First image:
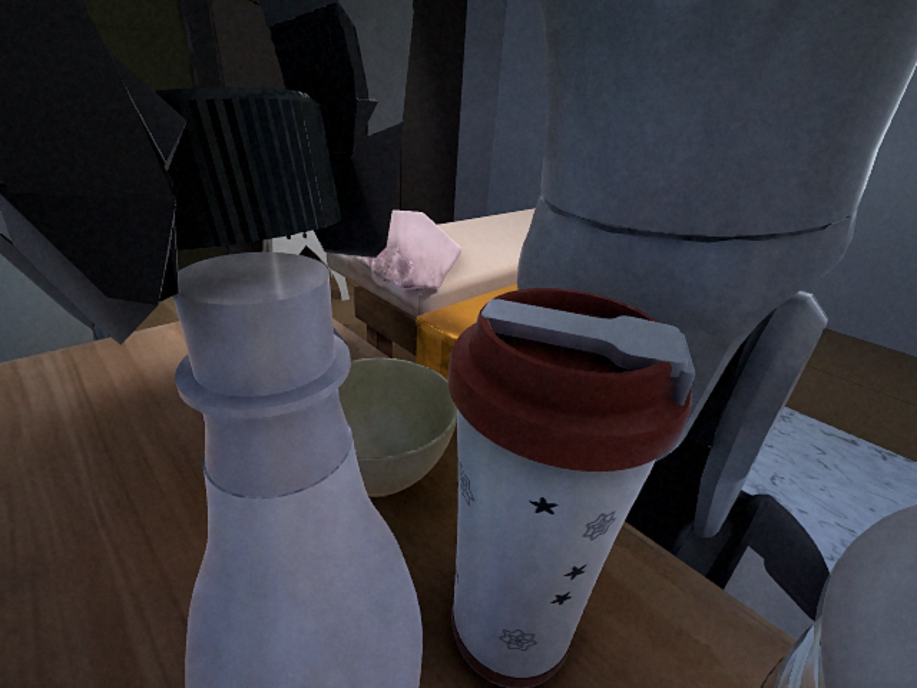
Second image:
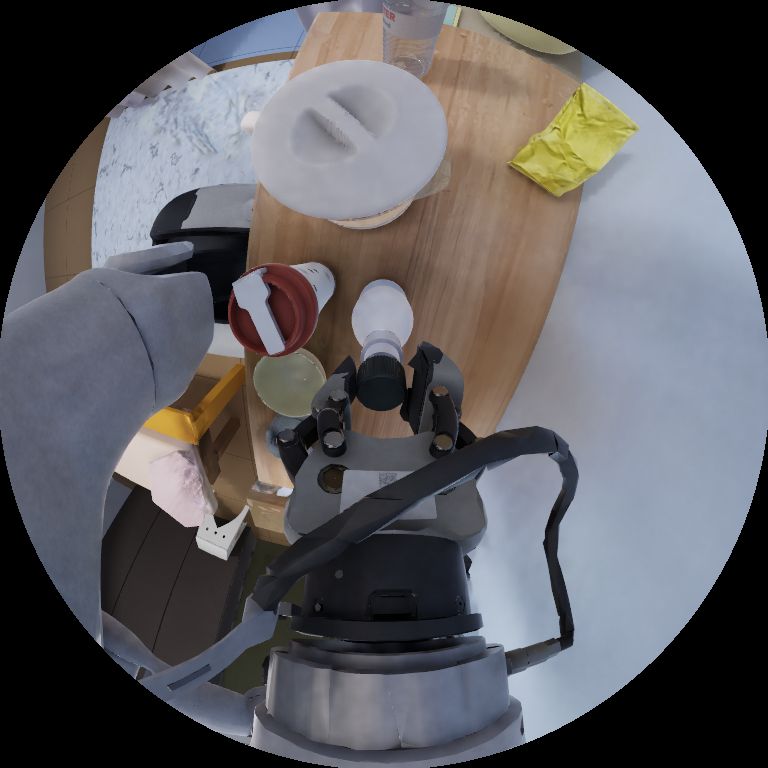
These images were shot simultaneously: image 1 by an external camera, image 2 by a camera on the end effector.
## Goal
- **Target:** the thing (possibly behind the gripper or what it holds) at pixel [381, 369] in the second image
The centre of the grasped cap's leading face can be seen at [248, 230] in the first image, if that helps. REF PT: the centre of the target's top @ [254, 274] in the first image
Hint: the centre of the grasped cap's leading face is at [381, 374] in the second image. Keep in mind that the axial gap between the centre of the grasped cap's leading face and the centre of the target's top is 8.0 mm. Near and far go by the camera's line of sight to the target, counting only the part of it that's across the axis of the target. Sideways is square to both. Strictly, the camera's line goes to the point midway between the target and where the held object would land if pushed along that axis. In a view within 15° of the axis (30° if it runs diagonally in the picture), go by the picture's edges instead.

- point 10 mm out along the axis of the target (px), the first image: [245, 218]
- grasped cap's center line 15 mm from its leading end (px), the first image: [222, 134]
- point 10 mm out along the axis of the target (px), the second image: [381, 376]
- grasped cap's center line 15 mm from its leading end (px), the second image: [381, 390]
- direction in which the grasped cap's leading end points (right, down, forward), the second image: [0.00, -0.66, 0.75]
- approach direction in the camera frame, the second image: [0.00, -0.50, 0.87]
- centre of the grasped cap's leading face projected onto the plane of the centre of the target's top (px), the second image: [381, 369]
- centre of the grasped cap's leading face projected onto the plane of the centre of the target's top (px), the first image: [255, 274]
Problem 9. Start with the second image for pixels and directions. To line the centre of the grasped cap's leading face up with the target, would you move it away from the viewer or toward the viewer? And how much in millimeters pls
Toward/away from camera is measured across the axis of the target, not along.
away, 0.3 mm
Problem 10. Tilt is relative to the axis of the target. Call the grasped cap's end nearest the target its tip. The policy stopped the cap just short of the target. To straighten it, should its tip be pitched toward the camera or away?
Its tip should be pitched away from the camera.
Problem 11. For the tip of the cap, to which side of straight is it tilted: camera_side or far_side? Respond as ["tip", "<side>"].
["tip", "camera_side"]
